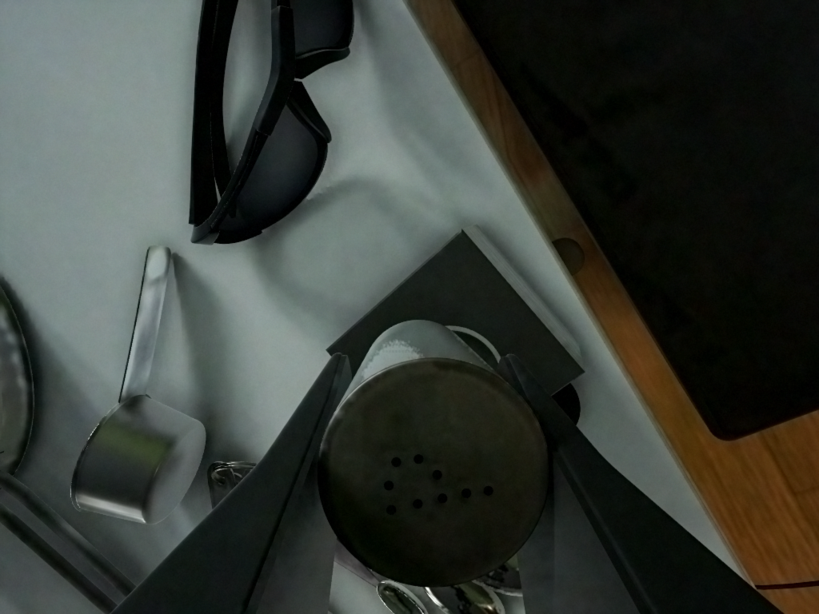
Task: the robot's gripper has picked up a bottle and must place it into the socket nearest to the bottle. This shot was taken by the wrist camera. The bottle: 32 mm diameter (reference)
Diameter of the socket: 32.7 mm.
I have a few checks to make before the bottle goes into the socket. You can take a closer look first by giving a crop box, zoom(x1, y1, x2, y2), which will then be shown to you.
zoom(180, 114, 680, 614)
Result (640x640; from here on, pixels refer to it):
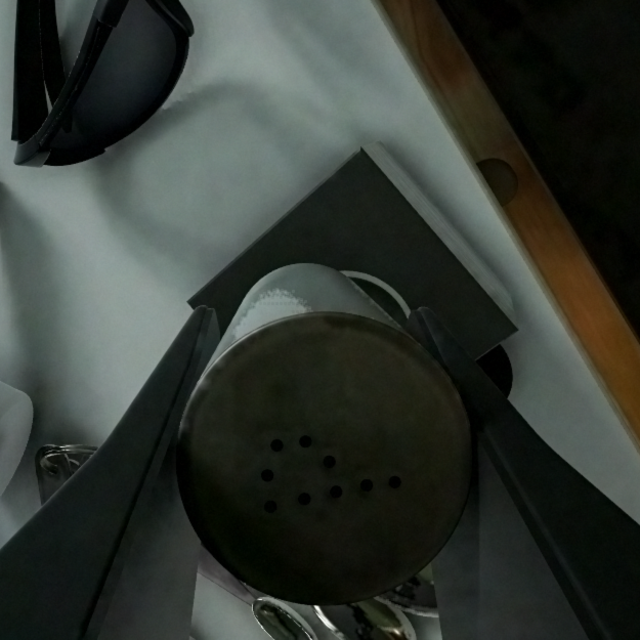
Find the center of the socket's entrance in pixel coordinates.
(348, 337)
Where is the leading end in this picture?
(305, 334)
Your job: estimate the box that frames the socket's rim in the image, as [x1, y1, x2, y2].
[288, 276, 411, 395]
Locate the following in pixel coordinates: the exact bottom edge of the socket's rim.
(347, 395)
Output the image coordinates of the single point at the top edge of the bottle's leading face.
(305, 263)
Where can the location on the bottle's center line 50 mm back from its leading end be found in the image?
(314, 391)
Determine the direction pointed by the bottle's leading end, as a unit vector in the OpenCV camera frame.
[-0.01, -0.04, 1.00]
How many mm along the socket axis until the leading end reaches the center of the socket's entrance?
25.2 mm
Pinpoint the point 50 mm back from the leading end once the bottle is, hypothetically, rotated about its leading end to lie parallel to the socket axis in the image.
(230, 436)
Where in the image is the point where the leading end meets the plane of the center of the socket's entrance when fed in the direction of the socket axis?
(327, 303)
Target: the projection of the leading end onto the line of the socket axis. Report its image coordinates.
(329, 372)
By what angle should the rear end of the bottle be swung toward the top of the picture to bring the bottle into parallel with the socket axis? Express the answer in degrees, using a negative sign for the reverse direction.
-8.9
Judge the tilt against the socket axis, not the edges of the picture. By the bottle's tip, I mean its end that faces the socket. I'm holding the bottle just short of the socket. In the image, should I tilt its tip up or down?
Up
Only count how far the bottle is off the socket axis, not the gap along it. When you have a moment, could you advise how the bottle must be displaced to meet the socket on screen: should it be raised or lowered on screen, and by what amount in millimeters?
Lowered, 8.7 mm
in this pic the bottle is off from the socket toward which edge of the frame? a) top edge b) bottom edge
a
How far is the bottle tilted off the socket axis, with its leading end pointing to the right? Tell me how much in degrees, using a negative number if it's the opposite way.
-14.8
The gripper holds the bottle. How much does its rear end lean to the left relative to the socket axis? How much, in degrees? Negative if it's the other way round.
-14.8
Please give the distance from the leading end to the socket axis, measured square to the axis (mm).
10.4 mm
